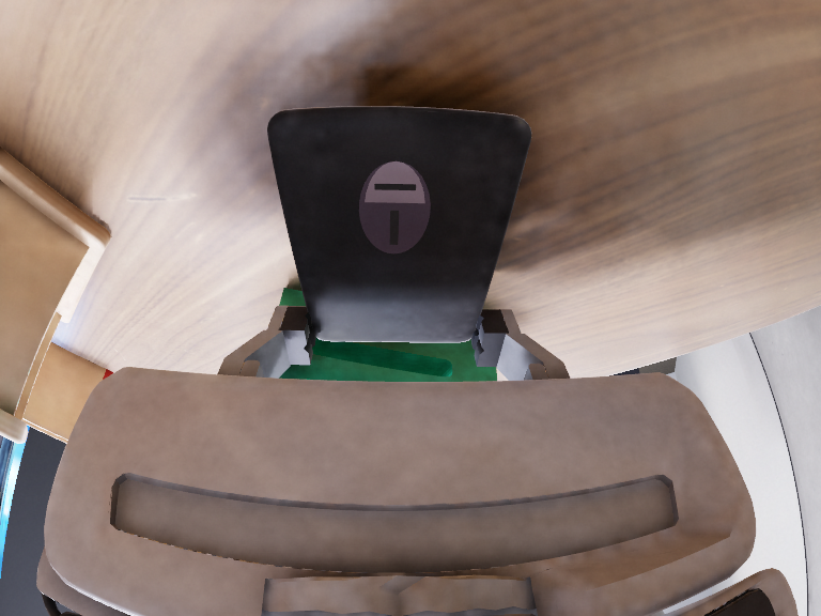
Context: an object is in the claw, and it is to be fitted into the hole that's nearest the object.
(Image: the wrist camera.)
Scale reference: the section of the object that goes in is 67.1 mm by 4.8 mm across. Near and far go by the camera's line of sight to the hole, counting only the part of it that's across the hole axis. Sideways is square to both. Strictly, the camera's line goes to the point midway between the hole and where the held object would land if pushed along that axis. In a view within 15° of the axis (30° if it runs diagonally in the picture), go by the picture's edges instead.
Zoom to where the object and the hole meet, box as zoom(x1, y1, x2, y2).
zoom(140, 0, 570, 430)
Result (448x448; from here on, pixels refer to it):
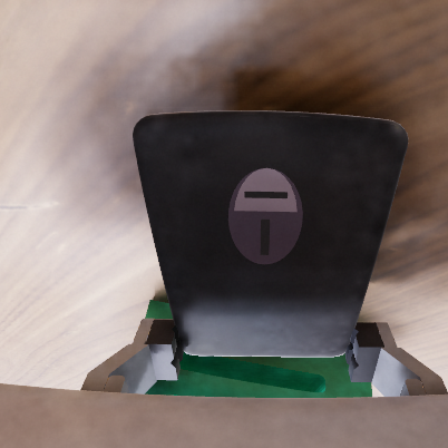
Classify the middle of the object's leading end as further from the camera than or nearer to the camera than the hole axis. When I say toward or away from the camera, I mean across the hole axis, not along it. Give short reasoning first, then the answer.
Leading end at (264, 354), hole at (252, 372)
Gap along the axis ≈ 21.6 mm
Pushed straight in, it lands at (252, 375)
Its miss has a component of 2.7 px nearer to the camera
Scale that way ≈ 1.94 px/mm
Offset = 2.7 / 1.94 = 1.4 mm
Answer: Nearer
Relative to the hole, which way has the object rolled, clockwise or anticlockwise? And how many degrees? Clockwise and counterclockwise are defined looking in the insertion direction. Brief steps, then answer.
Across its leading end, its midline runs from (188, 352) to (340, 354)
Matched to the hole, that would run from (189, 349) to (341, 357)
So it's rolled about 3° anticlockwise
Answer: 3° anticlockwise
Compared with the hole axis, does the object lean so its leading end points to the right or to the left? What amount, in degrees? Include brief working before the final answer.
Leading end at (264, 354)
50 mm back along its center line: (266, 265)
If it were straight, that would be at (308, 278)
The difference has a component of 43.0 px to the left
At about 3.27 px/mm, that's 43.0 / 3.27 = 13.1 mm
Its tail end leans asin(13.1 / 50) = 15° that way, so its leading end points to the right
Answer: 15° right
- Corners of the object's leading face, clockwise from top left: (189, 348), (340, 350), (341, 358), (188, 357)
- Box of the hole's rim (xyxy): [173, 349, 325, 392]
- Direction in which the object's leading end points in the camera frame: [-0.05, 0.61, 0.79]
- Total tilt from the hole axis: 15°
